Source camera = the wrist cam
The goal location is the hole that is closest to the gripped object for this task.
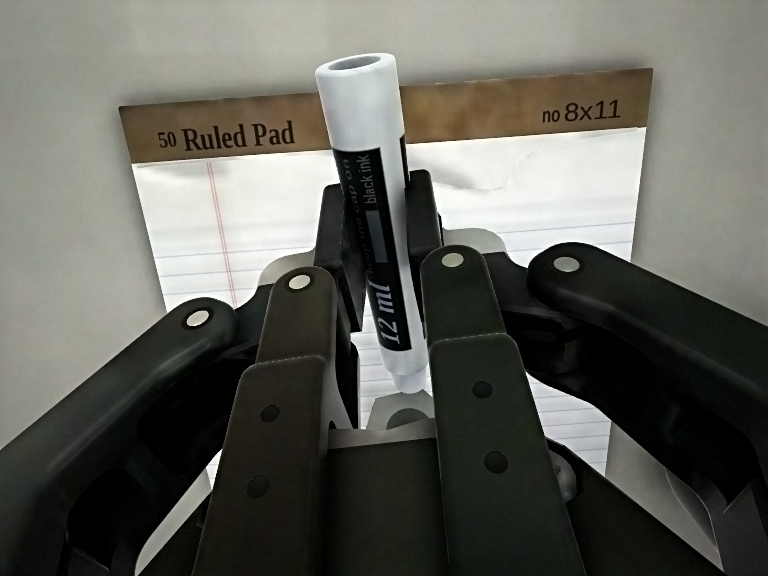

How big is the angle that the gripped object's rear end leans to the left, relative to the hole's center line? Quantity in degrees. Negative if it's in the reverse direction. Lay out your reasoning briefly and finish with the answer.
Leading end at (410, 380)
50 mm back along its center line: (390, 267)
If it were straight, that would be at (412, 289)
The difference has a component of 23.5 px to the left
At about 3.56 px/mm, that's 23.5 / 3.56 = 6.6 mm
Its rear end leans asin(6.6 / 50) = 8° that way, so its leading end points to the right
So: 8
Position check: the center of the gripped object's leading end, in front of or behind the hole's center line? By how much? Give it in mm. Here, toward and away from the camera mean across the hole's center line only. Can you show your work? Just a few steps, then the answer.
Leading end at (410, 380), hole at (409, 430)
Gap along the axis ≈ 20.8 mm
Pushed straight in, it lands at (409, 405)
Its miss has a component of 24.5 px away from the viewer
Scale that way ≈ 2.45 px/mm
Offset = 24.5 / 2.45 = 10.0 mm
So: 10.0 mm behind
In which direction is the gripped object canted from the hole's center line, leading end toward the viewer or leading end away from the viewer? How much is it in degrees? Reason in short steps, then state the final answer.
If it were straight, the gripped object would be seen about 29° from end-on
It's seen about 40° from end-on
Its rear end leans 40 - 29 = 11° away from the viewer, so its leading end points toward the viewer
So: 11° toward
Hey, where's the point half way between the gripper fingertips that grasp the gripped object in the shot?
(381, 209)
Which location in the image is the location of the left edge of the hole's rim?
(386, 429)
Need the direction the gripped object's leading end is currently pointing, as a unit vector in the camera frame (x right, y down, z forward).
[0.15, 0.78, 0.61]
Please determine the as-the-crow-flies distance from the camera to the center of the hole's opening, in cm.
17.4 cm
